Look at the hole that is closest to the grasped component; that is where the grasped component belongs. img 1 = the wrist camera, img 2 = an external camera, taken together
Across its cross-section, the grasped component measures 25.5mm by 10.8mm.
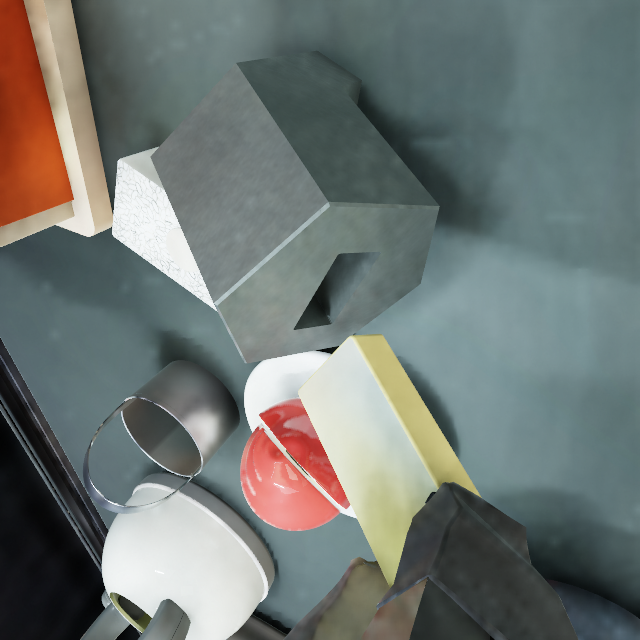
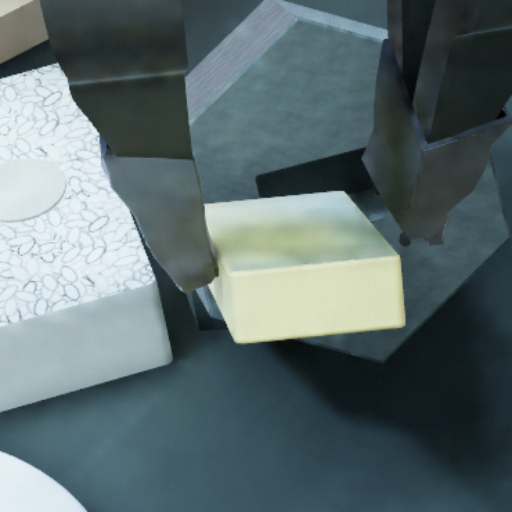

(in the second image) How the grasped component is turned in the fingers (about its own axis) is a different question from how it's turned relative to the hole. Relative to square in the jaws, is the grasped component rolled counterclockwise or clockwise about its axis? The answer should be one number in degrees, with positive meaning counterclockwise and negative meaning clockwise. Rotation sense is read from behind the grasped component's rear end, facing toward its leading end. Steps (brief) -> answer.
Across its leading end, its midline runs from (196, 236) to (347, 221)
Square in the fingers, that would run from (196, 239) to (347, 219)
So it's rolled about 2° clockwise
Final answer: -2

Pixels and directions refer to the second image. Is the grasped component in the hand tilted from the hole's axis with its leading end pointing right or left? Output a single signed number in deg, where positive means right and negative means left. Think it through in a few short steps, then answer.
Leading end at (271, 229)
50 mm back along its center line: (300, 273)
If it were straight, that would be at (305, 272)
The difference has a component of 4.8 px left
At about 6.46 px/mm, that's 4.8 / 6.46 = 0.7 mm
Its rear end leans asin(0.7 / 50) = 1° that way, so its leading end points right
Final answer: 1

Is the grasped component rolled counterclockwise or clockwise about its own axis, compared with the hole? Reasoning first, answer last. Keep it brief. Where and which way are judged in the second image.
Across its leading end, its midline runs from (196, 236) to (347, 221)
Matched to the hole, that would run from (198, 248) to (345, 210)
So it's rolled about 9° clockwise
Final answer: Clockwise

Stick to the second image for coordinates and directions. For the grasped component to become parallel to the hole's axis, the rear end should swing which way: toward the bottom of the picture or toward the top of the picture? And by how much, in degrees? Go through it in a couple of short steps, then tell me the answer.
Leading end at (271, 229)
50 mm back along its center line: (300, 273)
If it were straight, that would be at (305, 272)
The difference has a component of 1.2 px toward the bottom of the picture
At about 6.43 px/mm, that's 1.2 / 6.43 = 0.2 mm
Its rear end leans asin(0.2 / 50) = 0° that way
Final answer: 0°

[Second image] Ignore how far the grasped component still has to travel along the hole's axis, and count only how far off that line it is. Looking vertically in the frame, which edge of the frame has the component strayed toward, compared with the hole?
The bottom edge

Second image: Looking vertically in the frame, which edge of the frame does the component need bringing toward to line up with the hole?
The top edge
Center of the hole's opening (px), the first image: (335, 293)
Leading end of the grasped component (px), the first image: (337, 362)
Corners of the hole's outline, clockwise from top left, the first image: (338, 253), (381, 251), (332, 324), (292, 330)
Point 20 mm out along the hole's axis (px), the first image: (375, 361)
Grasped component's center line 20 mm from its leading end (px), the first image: (375, 433)
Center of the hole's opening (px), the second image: (340, 191)
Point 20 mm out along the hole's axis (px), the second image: (355, 206)
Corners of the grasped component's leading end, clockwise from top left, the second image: (193, 204), (344, 189), (350, 253), (199, 268)
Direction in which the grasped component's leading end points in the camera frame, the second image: [-0.08, -0.14, 0.99]
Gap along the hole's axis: 11.4 mm
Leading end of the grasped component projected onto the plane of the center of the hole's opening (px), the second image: (265, 220)
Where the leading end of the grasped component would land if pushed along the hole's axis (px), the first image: (317, 326)
